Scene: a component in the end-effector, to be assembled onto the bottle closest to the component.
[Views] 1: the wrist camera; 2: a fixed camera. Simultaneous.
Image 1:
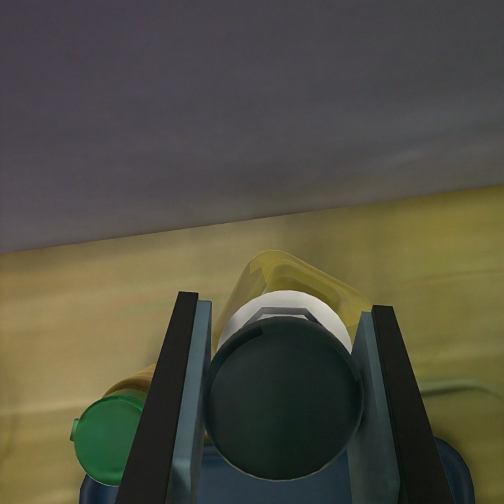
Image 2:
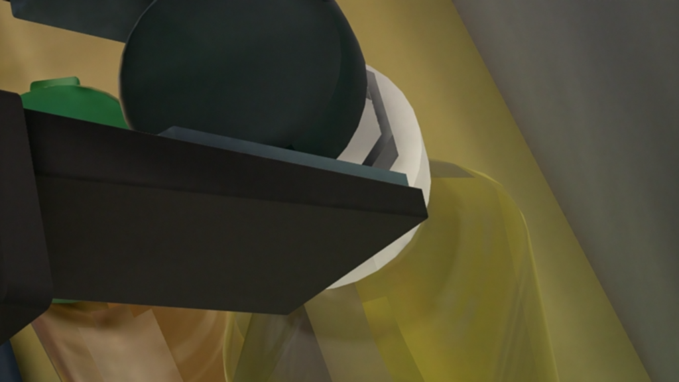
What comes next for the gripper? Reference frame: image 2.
Tilt the component's tail end 5 deg right and 5 deg away from the camera, pivoting on its leading end. Shift the component 4.2 mm right. Then guide it straight on.
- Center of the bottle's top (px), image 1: (283, 363)
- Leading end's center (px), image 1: (280, 392)
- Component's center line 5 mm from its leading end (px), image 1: (282, 398)
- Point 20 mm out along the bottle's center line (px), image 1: (279, 378)
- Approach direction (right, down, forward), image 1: [0.09, 0.05, 1.00]
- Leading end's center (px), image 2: (248, 93)
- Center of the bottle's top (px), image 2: (294, 129)
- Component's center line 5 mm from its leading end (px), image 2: (239, 76)
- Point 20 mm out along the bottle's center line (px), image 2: (267, 50)
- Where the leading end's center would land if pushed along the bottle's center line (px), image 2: (265, 138)
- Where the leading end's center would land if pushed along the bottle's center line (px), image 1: (282, 382)

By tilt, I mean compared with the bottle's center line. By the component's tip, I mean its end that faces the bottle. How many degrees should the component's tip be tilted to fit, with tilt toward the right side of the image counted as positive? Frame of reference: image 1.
5°

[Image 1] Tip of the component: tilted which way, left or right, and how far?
5° to the left
